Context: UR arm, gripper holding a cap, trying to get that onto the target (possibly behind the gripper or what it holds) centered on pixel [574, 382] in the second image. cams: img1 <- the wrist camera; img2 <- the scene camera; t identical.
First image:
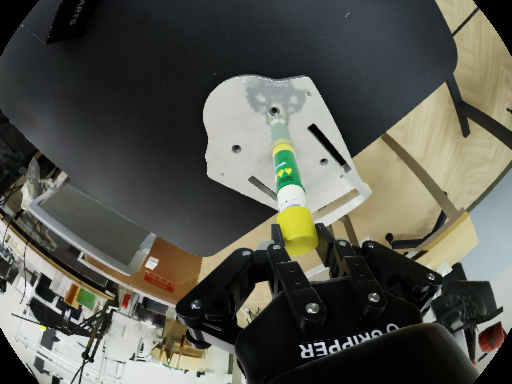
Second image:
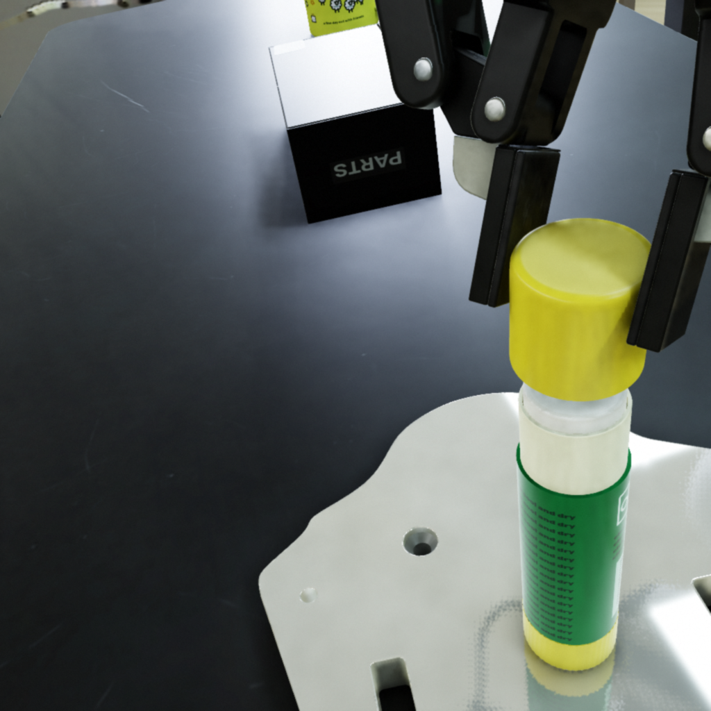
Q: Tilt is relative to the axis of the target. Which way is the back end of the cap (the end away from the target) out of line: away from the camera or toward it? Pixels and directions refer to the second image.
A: Toward it
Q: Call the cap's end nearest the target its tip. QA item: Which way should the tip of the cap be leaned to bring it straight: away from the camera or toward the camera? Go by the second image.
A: The tip should be leaned 4° toward the camera.
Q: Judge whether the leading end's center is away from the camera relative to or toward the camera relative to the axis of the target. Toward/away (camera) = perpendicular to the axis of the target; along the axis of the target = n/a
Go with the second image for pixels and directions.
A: Away
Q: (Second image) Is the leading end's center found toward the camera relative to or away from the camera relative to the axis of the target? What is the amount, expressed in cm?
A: Away, 0.2 cm
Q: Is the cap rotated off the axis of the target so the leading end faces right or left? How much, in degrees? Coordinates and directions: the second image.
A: Left, 2 deg
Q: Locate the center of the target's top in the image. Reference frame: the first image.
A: (293, 213)
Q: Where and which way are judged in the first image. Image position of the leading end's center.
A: (294, 218)
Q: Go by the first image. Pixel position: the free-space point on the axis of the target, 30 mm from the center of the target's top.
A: (297, 240)
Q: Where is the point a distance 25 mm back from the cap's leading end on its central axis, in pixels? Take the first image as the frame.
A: (299, 242)
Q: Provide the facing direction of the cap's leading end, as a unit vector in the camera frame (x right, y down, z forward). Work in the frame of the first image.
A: [-0.04, -0.68, 0.73]
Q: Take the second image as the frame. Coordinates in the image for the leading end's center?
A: (575, 354)
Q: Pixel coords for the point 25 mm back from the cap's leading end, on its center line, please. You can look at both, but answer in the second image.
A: (581, 271)
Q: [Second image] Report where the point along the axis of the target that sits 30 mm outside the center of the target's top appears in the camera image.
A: (576, 280)
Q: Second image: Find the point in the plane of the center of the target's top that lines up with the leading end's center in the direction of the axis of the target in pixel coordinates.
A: (575, 376)
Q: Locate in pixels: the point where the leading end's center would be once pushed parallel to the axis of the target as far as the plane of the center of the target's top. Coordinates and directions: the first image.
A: (293, 212)
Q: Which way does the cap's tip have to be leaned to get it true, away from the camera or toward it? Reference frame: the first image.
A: Away
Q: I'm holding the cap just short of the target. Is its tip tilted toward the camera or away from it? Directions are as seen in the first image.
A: Toward the camera.
